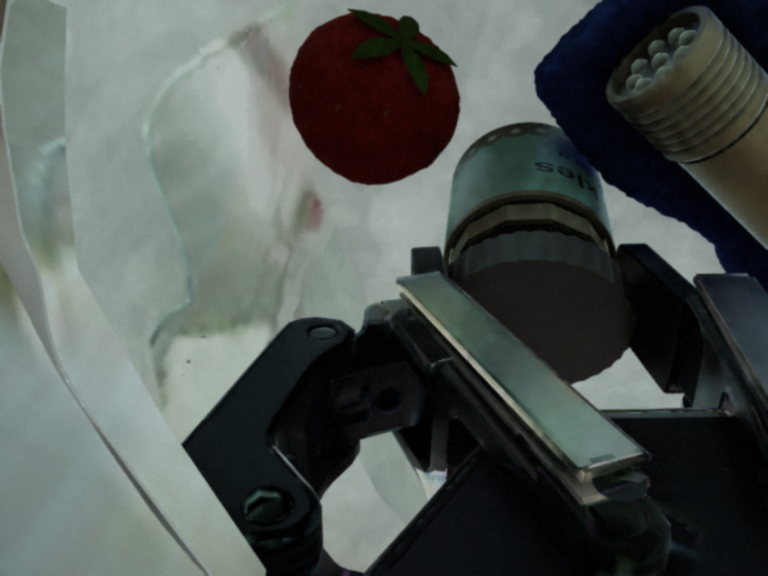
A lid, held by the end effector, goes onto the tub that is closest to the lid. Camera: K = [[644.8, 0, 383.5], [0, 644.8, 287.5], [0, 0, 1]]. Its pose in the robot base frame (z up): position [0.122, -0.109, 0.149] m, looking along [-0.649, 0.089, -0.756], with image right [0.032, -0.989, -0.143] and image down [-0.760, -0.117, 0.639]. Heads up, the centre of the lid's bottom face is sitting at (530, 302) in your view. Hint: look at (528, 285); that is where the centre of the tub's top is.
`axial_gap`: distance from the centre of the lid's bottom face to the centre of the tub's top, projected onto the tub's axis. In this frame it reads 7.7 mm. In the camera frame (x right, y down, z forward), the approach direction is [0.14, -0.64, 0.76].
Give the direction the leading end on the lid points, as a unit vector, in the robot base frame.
[0.10, 0.01, -0.99]
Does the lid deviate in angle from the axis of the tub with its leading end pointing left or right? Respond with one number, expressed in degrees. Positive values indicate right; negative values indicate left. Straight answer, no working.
0
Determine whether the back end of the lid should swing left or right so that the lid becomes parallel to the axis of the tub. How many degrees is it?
0°
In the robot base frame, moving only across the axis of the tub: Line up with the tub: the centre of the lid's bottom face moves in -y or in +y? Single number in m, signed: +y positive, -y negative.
0.0002
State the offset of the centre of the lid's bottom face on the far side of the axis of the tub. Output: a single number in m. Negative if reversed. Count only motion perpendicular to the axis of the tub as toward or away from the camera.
-0.0005
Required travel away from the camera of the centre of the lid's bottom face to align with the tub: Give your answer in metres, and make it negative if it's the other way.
0.0005
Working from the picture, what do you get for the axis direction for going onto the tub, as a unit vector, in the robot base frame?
[0.00, 0.00, -1.00]
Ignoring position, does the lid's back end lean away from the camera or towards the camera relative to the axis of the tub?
away
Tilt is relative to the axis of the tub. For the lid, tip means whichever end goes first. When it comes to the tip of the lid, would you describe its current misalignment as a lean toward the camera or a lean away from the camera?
Toward
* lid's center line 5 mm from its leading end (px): (530, 316)
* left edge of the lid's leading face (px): (436, 305)
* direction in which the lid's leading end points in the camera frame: [0.13, -0.71, 0.69]
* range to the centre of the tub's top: 17.6 cm
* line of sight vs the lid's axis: 47°
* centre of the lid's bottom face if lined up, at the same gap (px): (528, 304)
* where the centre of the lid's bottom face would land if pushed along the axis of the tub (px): (529, 283)
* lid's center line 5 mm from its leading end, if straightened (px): (530, 315)
